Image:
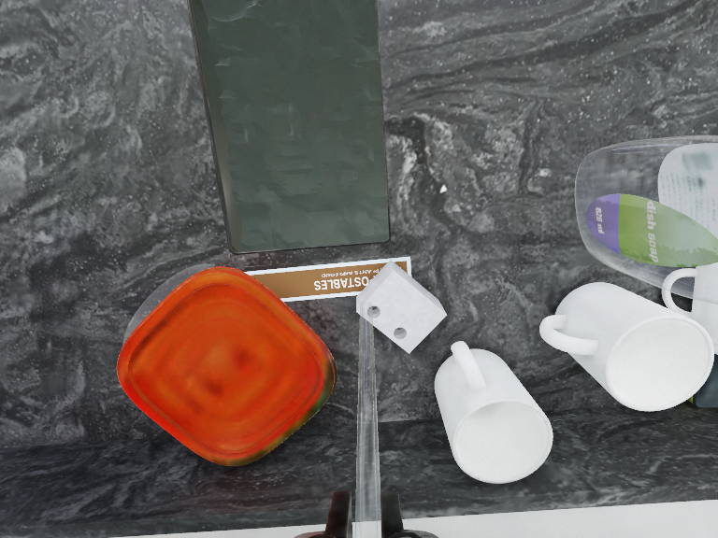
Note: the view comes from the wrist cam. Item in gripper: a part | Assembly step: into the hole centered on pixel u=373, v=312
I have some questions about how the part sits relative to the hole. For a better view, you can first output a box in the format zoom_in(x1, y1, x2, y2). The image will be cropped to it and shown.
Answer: zoom_in(300, 260, 400, 360)
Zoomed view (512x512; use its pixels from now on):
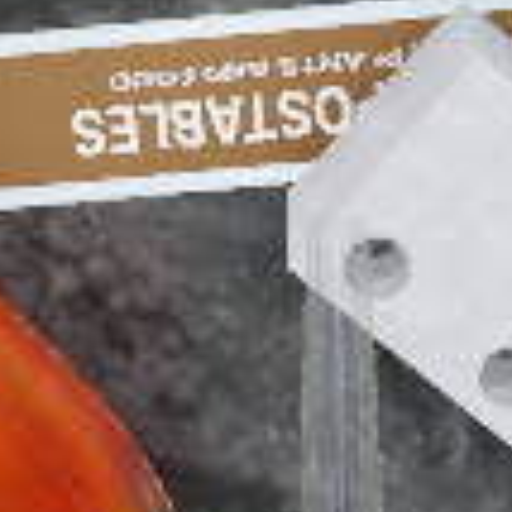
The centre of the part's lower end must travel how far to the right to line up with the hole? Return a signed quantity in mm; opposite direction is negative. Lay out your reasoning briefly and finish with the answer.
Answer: Leading end at [337, 230], hole at [376, 268]
Gap along the axis ≈ 4.3 mm
Pushed straight in, it lands at [337, 220]
Its miss has a component of 35.9 px to the left
Scale that way ≈ 6.1 px/mm
Offset = 35.9 / 6.1 = 5.9 mm
Final answer: +5.9
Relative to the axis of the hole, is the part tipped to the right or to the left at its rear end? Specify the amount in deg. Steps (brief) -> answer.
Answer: Leading end at [337, 230]
50 mm back along its center line: [339, 384]
If it were straight, that would be at [343, 357]
The difference has a component of 5.5 px to the left
At about 7.26 px/mm, that's 5.5 / 7.26 = 0.8 mm
Its rear end leans asin(0.8 / 50) = 1° that way, so its leading end points to the right
Final answer: left, 1 degree
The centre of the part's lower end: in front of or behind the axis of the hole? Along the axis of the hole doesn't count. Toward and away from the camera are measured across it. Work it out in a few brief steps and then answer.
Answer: Leading end at [337, 230], hole at [376, 268]
Gap along the axis ≈ 4.3 mm
Pushed straight in, it lands at [337, 220]
Its miss has a component of 50.4 px toward the viewer
Scale that way ≈ 5.73 px/mm
Offset = 50.4 / 5.73 = 8.8 mm
Final answer: in front
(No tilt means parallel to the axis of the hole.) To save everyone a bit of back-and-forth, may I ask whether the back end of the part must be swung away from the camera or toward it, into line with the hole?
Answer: Toward
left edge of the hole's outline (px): [342, 271]
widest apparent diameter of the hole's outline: 68 px
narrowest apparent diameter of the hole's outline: 63 px
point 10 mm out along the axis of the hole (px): [378, 291]
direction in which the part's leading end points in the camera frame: [0.01, -0.34, 0.94]
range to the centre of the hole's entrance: 33.5 cm
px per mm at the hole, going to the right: 6.1
